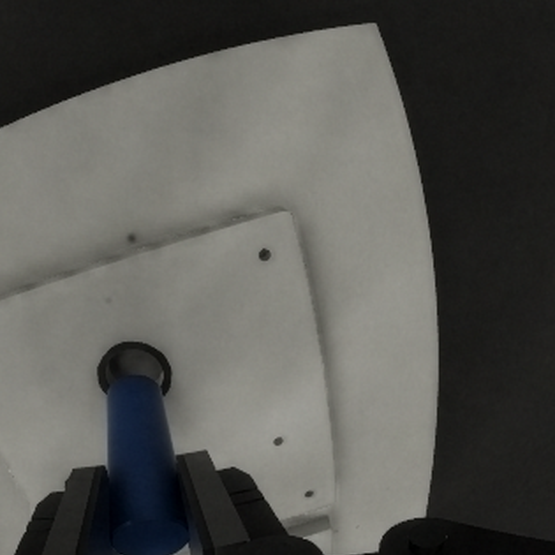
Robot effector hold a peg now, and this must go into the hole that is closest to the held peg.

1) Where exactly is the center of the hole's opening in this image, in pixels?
[134, 375]
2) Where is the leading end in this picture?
[134, 396]
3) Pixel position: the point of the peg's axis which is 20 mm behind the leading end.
[139, 444]
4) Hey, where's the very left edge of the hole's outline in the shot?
[104, 371]
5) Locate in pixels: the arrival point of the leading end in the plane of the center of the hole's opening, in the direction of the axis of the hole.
[135, 389]
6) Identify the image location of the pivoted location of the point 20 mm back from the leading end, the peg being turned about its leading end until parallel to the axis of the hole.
[128, 437]
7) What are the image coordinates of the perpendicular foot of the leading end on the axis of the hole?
[132, 382]
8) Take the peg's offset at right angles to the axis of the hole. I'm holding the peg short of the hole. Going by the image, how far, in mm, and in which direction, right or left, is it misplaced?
1 mm, right
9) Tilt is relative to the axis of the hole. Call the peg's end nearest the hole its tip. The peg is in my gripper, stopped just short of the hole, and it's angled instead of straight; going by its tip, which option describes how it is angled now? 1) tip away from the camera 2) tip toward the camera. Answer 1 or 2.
2
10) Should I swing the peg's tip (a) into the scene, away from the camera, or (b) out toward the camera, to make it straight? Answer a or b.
a
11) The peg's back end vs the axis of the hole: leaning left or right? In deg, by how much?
9° right
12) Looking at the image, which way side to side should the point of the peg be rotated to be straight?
Right
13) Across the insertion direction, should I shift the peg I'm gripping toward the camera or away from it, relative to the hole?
I should shift it toward the camera.
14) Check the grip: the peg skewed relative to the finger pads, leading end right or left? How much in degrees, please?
0°
